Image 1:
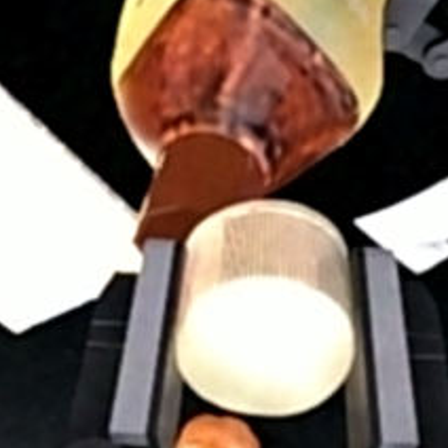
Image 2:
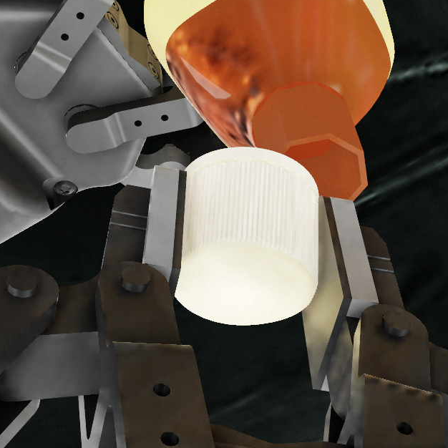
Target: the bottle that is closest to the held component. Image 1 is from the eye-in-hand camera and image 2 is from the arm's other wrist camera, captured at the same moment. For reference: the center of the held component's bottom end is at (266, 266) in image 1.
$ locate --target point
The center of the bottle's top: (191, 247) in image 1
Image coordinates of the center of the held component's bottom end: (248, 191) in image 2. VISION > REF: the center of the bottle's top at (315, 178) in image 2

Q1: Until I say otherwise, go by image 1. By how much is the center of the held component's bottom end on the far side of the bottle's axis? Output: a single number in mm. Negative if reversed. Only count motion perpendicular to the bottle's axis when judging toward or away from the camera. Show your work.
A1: Image 1: leading end at (266, 266), bottle at (191, 247)
Image 2: leading end at (248, 191), bottle at (315, 178)
Let g be the gap along the axis, d the offset away from image 1's camera, and s the offset to the right in image 1
s ≈ 15.0 mm
In image 1 it looks -0.3 mm out along the axis: 0.74 g + 0.67 d - 0.05 s = -0.3
In image 2 it looks -1.3 mm out along the axis: 0.62 g - 0.63 d - 0.47 s = -1.3
Solving: g = 4.7 mm, d = -4.5 mm
Answer: -4.5
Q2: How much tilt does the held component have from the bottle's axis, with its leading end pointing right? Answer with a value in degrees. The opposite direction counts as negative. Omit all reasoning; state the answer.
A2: -3
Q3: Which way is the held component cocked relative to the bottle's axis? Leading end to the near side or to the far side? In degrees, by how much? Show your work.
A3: If it were straight, the held component would be seen about 48° from end-on
It's seen about 34° from end-on
Its rear end leans 48 - 34 = 14° to the near side, so its leading end points to the far side
Answer: far side, 14°
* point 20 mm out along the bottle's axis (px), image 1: (169, 327)
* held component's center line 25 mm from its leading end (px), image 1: (263, 351)
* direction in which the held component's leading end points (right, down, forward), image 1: [0.02, -0.55, 0.84]
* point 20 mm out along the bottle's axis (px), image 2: (332, 236)
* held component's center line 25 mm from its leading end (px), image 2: (243, 287)
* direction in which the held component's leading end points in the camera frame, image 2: [0.07, -0.71, 0.70]
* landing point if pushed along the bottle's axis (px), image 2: (246, 178)
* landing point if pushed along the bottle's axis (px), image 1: (269, 248)
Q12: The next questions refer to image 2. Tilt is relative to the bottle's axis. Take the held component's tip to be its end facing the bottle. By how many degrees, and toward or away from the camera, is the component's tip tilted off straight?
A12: 11 degrees, toward the camera.
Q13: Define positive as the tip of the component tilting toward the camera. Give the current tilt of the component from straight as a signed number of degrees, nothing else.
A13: 11
